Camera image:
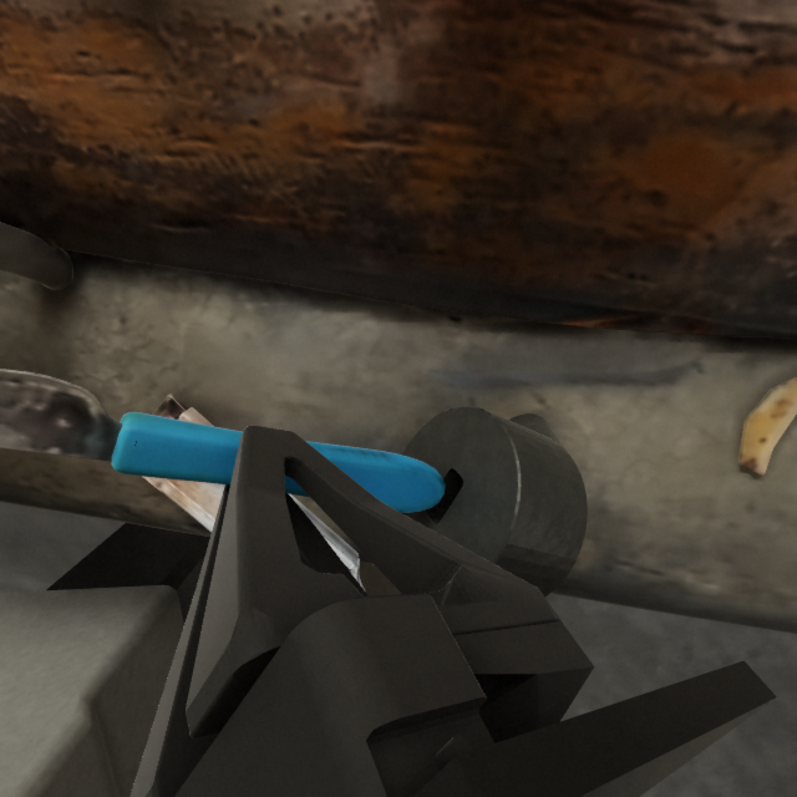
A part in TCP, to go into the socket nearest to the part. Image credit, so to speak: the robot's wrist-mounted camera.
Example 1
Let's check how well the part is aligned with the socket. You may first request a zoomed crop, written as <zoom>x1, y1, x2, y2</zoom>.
<zoom>330, 400, 480, 550</zoom>
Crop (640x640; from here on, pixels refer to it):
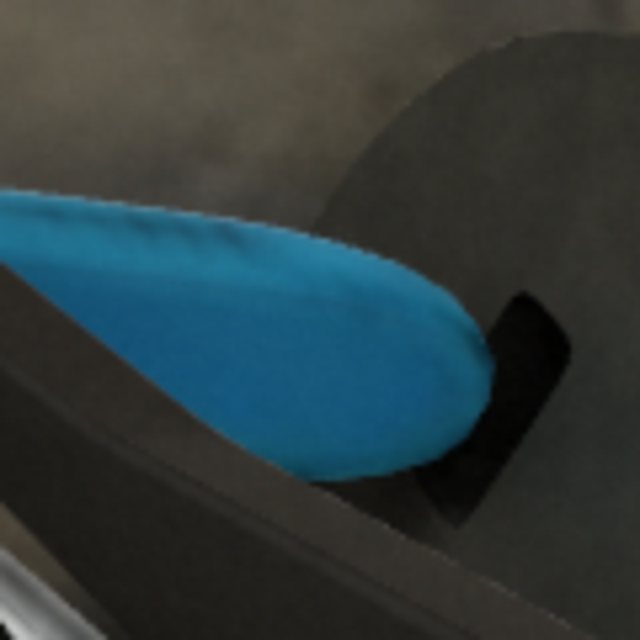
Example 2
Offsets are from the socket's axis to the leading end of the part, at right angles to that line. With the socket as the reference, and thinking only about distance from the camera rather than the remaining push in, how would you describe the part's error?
Further from the camera than the target
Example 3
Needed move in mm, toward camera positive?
1.7 mm
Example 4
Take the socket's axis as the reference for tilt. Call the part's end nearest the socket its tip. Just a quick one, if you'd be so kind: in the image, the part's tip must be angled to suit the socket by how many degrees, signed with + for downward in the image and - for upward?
+6°
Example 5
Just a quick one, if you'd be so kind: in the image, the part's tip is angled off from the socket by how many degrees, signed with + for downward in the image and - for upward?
-6°
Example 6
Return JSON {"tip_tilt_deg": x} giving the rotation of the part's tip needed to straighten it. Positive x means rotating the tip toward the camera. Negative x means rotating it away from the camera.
{"tip_tilt_deg": 2}
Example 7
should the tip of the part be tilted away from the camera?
no
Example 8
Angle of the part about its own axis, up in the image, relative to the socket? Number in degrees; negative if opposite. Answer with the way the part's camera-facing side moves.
1
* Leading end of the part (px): (463, 382)
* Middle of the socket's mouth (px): (489, 409)
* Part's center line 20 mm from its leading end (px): (264, 352)
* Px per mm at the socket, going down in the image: 12.8
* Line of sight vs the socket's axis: 49 degrees
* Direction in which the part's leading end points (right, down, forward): [0.78, 0.21, 0.60]
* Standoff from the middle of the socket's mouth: 1.8 mm
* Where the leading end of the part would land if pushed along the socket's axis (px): (481, 387)
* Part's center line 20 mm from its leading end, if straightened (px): (265, 324)
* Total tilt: 6 degrees
